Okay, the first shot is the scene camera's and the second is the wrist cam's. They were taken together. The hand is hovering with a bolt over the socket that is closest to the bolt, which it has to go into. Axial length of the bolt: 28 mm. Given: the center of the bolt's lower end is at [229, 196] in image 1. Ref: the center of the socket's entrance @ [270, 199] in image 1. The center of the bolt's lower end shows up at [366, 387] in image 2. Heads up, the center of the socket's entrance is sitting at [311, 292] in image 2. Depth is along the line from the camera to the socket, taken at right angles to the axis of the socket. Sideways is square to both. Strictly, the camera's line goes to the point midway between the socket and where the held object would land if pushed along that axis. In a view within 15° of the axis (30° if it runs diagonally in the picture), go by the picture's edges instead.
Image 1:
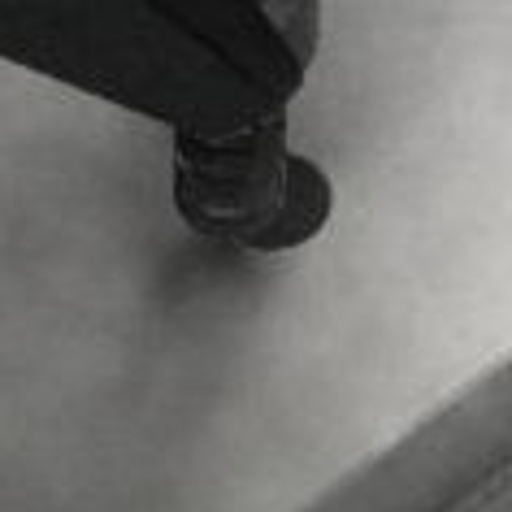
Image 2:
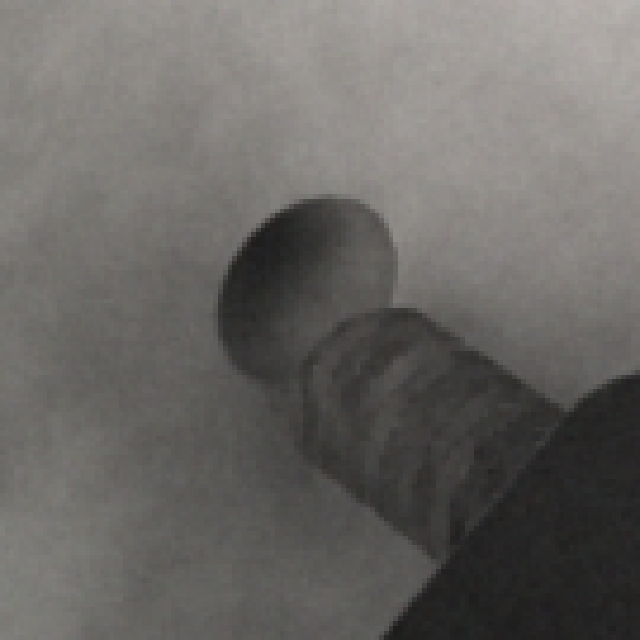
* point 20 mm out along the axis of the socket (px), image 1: [264, 34]
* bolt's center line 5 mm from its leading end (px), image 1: [229, 157]
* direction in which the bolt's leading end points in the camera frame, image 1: [-0.04, 0.56, 0.83]
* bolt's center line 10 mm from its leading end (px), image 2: [491, 478]
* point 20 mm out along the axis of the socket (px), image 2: [550, 488]
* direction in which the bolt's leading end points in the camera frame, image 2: [-0.63, -0.23, 0.74]
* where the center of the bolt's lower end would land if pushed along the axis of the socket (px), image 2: [331, 357]
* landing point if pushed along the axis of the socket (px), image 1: [230, 223]
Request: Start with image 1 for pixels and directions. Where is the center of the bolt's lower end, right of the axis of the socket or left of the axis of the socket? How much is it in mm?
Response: 3.1 mm left
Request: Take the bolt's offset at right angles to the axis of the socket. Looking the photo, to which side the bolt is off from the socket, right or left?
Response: Left
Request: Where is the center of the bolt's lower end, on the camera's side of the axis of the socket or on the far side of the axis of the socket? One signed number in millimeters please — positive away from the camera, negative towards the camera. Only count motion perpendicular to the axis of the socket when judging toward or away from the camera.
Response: -2.1
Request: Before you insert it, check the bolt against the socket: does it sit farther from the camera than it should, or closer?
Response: Closer
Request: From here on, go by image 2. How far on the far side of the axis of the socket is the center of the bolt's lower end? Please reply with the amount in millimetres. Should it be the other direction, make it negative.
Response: 3.3
